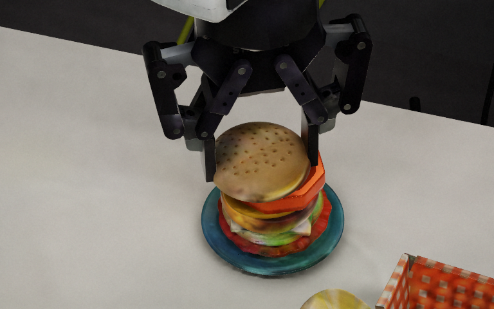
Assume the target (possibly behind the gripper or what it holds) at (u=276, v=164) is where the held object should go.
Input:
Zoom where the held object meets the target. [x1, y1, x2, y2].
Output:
[140, 50, 380, 290]
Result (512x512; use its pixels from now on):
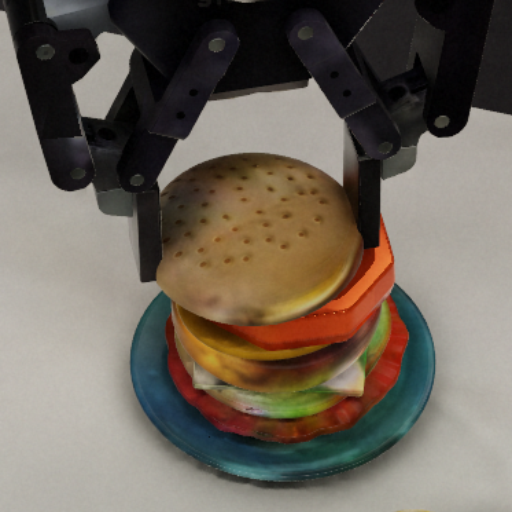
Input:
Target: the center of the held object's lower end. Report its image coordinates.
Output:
[253, 251]
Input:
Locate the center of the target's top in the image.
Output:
[290, 243]
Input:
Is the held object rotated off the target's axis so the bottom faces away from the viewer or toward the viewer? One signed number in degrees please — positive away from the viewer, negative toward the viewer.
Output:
-4
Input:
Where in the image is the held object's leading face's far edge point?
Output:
[255, 178]
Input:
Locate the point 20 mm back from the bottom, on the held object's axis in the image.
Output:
[252, 203]
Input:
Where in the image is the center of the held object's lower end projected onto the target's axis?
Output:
[290, 237]
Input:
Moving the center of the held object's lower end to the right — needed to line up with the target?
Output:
Yes
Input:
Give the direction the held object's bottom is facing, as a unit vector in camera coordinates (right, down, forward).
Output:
[0.02, 0.74, 0.67]
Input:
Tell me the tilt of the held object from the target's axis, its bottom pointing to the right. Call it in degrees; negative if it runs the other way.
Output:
1
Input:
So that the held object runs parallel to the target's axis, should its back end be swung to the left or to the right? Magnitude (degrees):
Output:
Right, 1°
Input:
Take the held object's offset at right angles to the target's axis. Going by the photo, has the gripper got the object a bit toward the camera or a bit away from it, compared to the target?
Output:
A bit toward the camera, 6.4 mm.
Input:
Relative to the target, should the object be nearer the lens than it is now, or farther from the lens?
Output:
Farther
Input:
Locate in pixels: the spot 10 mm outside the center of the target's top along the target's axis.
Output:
[290, 221]
